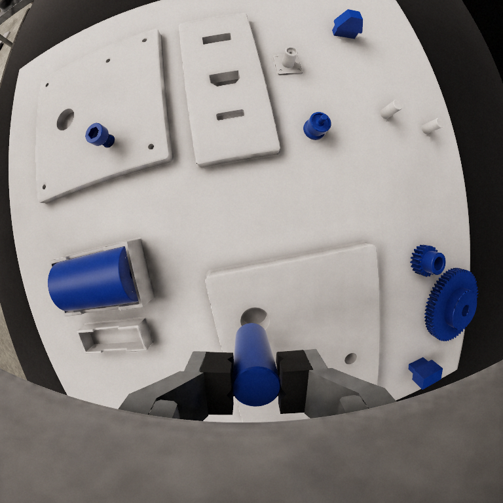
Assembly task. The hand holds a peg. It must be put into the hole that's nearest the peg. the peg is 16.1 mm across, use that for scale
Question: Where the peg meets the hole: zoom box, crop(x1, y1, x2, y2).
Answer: crop(160, 270, 340, 450)
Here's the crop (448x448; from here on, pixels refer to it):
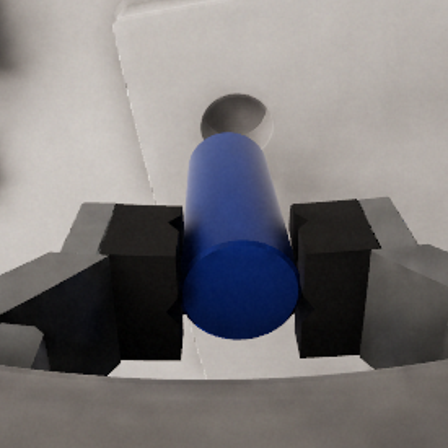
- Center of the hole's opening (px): (237, 127)
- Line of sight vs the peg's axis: 20.5°
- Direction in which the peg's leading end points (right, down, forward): [-0.03, -0.01, 1.00]
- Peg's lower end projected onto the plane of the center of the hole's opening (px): (224, 128)
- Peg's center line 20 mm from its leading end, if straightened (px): (231, 219)
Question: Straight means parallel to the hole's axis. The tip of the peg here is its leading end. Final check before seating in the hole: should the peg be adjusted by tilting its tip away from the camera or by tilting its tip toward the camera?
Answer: It should be adjusted by tilting its tip 6.7° toward the camera.
